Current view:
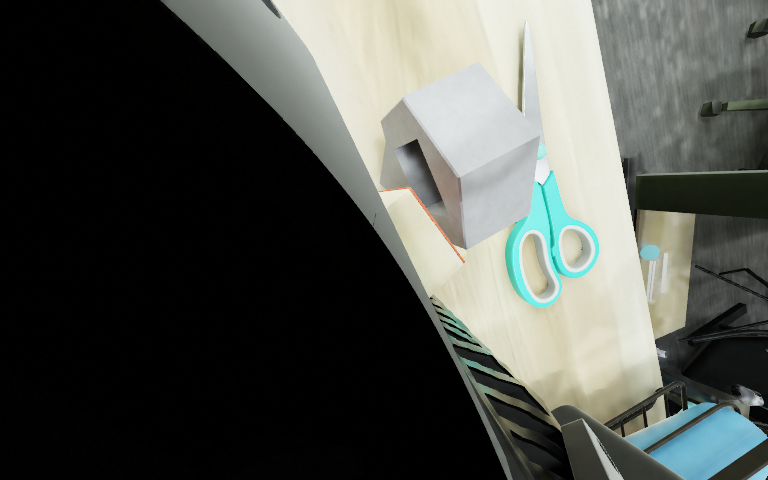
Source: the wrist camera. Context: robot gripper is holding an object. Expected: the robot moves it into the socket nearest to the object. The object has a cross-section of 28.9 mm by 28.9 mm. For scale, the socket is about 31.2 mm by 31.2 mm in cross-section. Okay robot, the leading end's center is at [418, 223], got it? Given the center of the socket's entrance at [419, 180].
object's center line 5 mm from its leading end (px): [407, 233]
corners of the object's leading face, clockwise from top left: [378, 190], [410, 186], [466, 262], [423, 248]
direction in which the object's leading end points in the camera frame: [0.73, -0.66, 0.16]
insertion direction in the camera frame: [0.87, -0.47, 0.13]
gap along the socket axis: 14.7 mm
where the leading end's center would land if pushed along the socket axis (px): [455, 203]
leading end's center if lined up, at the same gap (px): [388, 196]

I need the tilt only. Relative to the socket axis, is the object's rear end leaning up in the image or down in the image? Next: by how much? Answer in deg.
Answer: 14° down

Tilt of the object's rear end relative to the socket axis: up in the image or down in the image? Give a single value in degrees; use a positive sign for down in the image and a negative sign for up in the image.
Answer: 14

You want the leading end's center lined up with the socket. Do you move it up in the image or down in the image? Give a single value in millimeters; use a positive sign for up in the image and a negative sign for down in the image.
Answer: 13.7

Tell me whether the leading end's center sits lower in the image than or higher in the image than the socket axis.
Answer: lower

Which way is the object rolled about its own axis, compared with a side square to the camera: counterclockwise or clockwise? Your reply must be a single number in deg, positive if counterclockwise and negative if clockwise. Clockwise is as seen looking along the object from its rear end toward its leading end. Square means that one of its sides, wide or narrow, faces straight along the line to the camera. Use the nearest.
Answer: -20

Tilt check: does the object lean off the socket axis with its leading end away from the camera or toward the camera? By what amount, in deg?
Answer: 3° away

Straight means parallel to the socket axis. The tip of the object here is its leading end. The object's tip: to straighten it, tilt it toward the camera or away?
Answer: Toward, by 3°.

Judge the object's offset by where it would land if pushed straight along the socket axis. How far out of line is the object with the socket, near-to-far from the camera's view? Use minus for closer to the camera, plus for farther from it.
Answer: -22.9 mm

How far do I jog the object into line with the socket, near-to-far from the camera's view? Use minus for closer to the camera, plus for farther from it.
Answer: +22.9 mm

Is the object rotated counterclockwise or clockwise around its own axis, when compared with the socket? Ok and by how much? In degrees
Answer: 0°
